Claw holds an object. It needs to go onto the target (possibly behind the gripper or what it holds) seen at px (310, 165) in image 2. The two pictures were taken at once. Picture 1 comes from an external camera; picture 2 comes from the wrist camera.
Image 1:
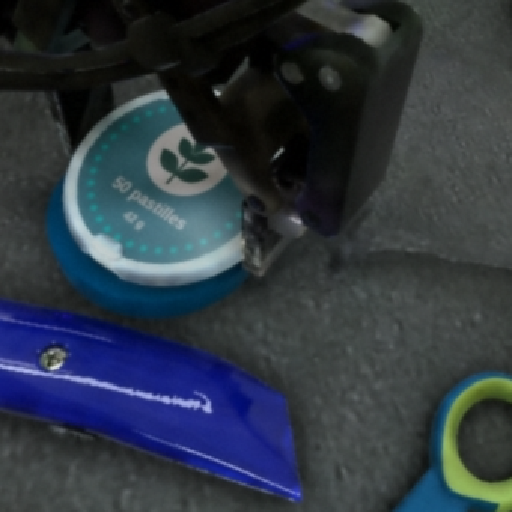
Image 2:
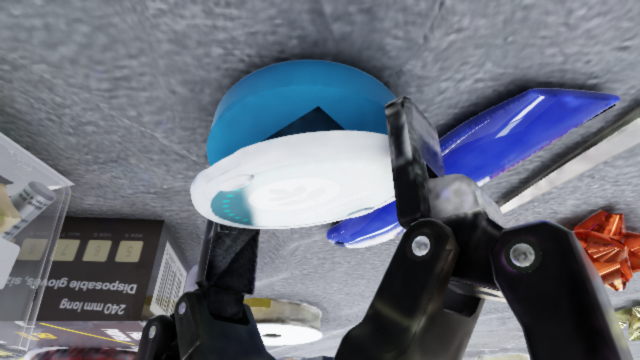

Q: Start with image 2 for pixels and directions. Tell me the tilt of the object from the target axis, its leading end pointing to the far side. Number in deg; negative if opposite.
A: -14
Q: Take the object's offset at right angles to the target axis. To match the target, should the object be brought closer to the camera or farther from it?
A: Farther
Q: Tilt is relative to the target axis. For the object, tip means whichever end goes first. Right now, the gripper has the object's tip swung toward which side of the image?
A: Left
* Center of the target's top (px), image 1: (163, 208)
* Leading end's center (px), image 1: (178, 181)
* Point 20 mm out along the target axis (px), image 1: (160, 172)
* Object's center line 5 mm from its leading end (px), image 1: (174, 174)
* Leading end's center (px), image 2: (308, 185)
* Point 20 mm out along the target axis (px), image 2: (309, 209)
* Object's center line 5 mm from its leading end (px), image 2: (310, 198)
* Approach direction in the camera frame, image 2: [0.00, -0.82, 0.58]
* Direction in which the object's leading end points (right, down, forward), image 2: [-0.15, -0.92, 0.36]
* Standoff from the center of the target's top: 13.6 mm
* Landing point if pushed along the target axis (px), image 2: (308, 155)
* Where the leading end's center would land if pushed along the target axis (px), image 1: (179, 205)
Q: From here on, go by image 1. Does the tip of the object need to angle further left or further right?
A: Further left
